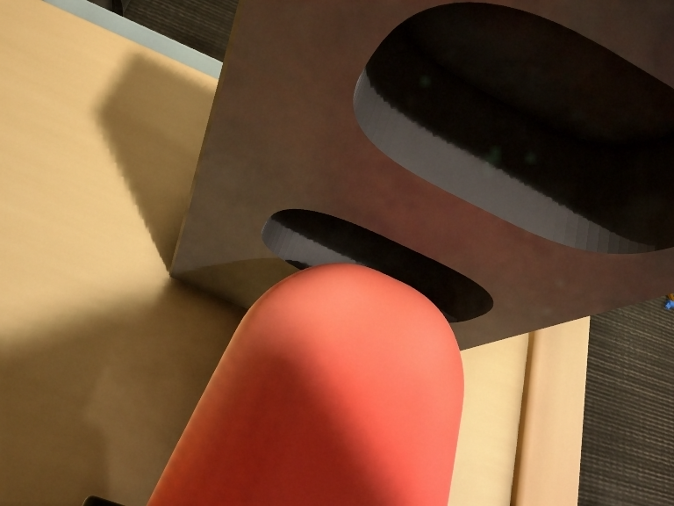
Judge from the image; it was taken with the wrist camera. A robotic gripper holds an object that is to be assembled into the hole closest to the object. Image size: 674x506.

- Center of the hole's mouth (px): (374, 272)
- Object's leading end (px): (377, 282)
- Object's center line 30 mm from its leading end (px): (313, 478)
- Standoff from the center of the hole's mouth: 0.3 cm
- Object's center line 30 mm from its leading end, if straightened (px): (317, 479)
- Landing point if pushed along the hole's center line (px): (381, 266)
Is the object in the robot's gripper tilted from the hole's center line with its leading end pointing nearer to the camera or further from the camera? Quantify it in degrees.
Nearer, 1 degree
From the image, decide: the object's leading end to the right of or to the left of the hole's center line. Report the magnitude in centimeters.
Right, 0.1 cm
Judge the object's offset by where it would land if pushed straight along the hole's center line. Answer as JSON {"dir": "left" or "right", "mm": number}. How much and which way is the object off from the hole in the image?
{"dir": "right", "mm": 1}
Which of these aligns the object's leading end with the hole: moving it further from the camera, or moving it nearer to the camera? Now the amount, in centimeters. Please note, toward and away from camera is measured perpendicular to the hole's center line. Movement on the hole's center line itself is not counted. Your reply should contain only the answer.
Further, 0.3 cm
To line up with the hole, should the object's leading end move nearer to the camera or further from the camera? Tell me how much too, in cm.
Further, 0.3 cm
